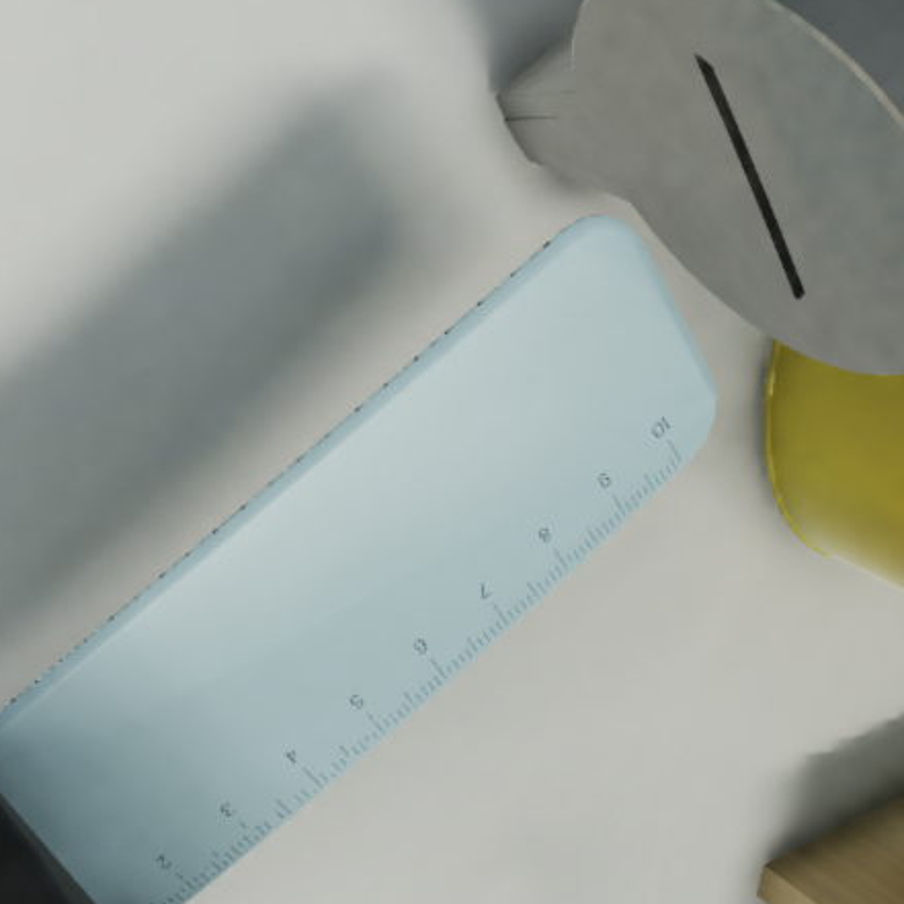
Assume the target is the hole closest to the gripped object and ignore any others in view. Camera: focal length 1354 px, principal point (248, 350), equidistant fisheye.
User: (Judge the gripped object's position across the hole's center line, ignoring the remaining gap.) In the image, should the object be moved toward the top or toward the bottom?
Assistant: Top
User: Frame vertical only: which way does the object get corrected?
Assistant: Toward the top
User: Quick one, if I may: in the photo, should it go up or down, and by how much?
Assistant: Up, 4 mm
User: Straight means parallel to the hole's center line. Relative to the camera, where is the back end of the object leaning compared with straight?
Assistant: Away from the camera
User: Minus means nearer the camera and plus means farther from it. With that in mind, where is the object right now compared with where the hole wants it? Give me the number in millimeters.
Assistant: +4 mm
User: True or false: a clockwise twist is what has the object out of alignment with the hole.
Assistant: False
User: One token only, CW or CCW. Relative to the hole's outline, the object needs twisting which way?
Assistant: CW
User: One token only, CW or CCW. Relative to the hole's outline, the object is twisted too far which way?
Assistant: CCW
